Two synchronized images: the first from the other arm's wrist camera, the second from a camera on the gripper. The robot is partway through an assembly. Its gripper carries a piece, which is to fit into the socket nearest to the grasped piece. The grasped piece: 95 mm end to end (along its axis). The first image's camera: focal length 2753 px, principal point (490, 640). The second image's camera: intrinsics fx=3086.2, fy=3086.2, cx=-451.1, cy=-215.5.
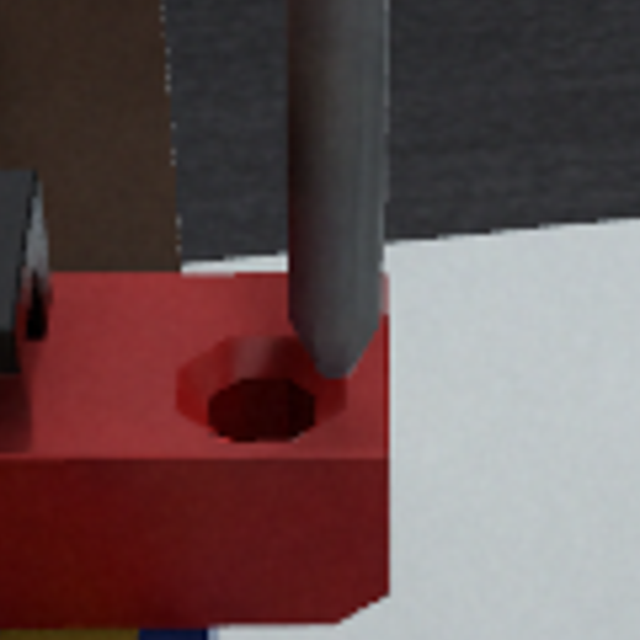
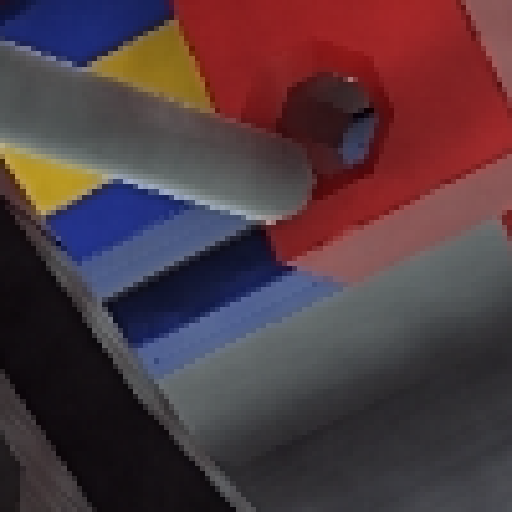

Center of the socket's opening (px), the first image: (261, 388)
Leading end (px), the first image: (335, 371)
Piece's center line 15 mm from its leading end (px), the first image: (336, 182)
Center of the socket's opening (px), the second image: (315, 118)
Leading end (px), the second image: (299, 187)
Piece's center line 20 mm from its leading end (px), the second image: (183, 150)
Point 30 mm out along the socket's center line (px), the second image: (130, 45)
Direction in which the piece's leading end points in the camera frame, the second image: [0.58, 0.23, 0.78]
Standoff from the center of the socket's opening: 3.0 mm
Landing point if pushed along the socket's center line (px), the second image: (316, 193)
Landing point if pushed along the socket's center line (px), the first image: (336, 407)
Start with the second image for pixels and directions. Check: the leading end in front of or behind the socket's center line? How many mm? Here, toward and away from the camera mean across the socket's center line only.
2.1 mm in front
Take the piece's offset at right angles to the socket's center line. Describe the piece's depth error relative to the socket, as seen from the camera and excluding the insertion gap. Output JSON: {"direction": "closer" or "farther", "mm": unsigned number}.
{"direction": "closer", "mm": 2.1}
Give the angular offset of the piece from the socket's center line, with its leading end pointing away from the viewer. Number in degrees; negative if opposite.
2
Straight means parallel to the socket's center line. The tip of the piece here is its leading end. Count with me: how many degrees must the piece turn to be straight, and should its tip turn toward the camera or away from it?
2 degrees, toward the camera.
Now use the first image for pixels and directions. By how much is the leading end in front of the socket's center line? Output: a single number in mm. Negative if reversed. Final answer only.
2.3
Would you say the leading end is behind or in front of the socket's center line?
In front
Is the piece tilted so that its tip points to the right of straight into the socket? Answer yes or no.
no
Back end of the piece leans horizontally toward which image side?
Right
